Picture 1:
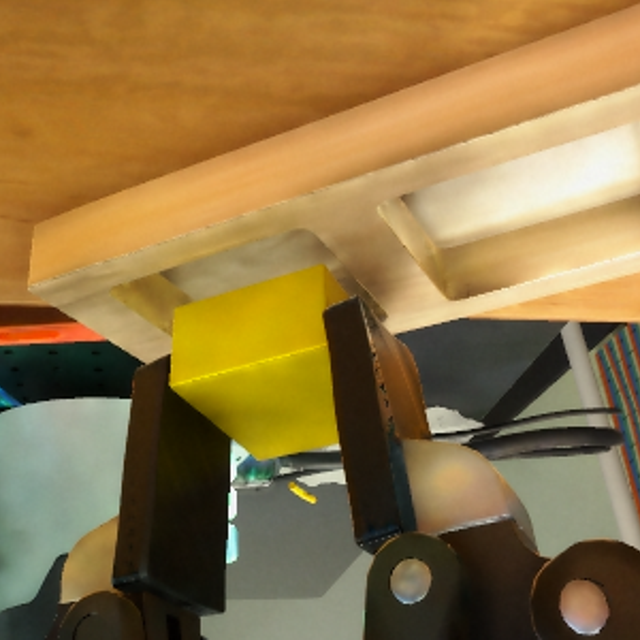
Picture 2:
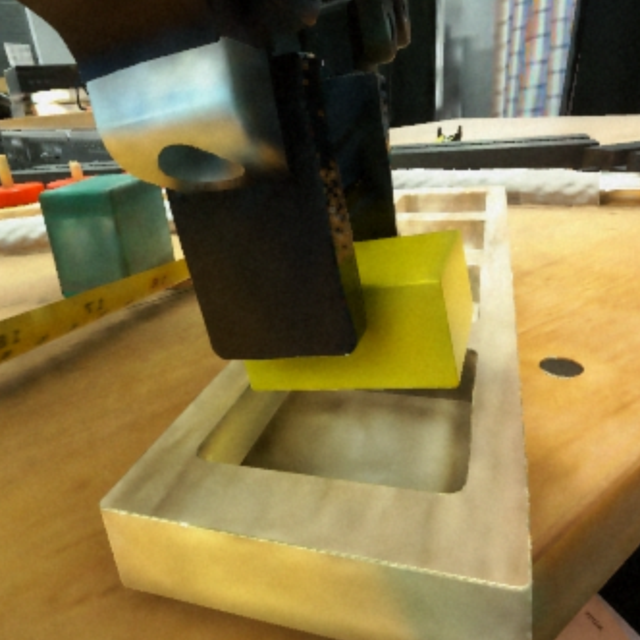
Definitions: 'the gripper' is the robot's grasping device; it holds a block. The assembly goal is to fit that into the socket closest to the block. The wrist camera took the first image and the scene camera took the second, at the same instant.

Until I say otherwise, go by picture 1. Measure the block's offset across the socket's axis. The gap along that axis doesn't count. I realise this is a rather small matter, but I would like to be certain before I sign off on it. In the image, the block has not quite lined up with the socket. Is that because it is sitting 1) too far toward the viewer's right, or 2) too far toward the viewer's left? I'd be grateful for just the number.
1
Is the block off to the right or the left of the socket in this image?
The right
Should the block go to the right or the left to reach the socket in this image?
The left
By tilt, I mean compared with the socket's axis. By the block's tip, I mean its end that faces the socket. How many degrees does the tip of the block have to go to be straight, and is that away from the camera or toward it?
8°, toward the camera
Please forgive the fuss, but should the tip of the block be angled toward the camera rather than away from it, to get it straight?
Yes
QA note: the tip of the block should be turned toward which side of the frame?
Left
